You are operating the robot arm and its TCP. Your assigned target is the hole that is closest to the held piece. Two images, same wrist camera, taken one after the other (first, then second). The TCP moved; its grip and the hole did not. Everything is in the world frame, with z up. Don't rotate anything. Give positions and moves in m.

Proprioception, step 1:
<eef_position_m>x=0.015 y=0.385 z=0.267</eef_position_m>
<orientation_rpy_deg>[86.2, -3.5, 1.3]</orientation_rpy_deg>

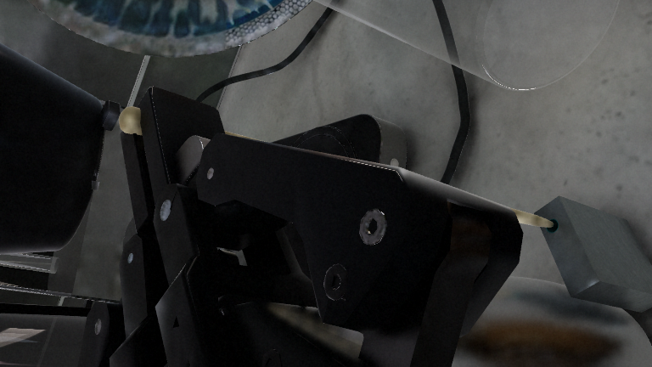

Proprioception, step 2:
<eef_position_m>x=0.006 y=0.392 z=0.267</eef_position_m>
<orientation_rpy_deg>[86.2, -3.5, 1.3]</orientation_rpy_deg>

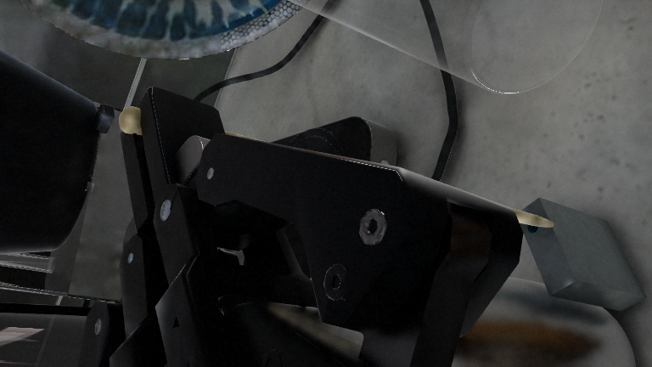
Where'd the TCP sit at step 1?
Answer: x=0.015 y=0.385 z=0.267
